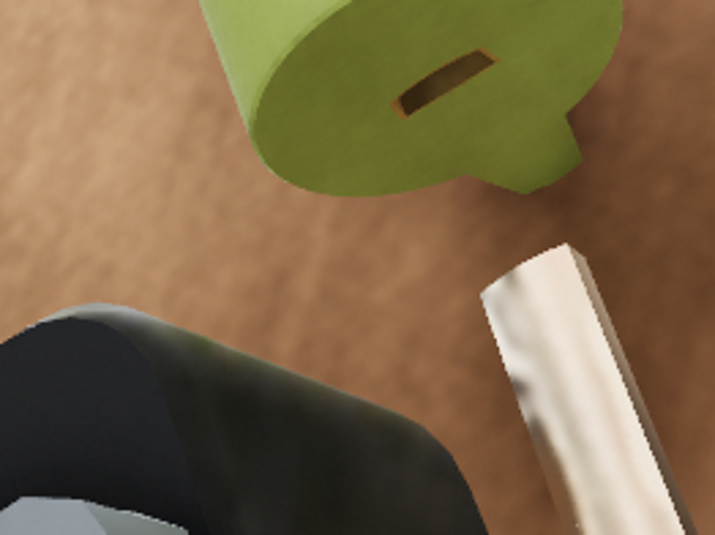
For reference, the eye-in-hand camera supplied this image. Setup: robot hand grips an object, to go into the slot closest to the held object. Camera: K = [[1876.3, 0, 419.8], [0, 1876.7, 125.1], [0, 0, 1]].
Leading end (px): (528, 274)
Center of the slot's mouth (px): (441, 81)
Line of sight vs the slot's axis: 57.9°
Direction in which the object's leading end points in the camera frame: [-0.25, -0.70, 0.67]
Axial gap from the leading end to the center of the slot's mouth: 29.9 mm
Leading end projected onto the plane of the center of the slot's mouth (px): (442, 80)
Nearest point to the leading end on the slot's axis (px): (528, 275)
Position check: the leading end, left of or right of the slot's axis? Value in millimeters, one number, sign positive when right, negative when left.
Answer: 0.1
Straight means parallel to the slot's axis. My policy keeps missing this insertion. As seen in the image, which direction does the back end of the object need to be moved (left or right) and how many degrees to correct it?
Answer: Right, 2.6 degrees
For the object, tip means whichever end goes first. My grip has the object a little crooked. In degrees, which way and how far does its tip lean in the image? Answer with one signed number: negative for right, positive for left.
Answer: -2.6°
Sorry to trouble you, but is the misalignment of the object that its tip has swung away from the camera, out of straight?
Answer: Yes
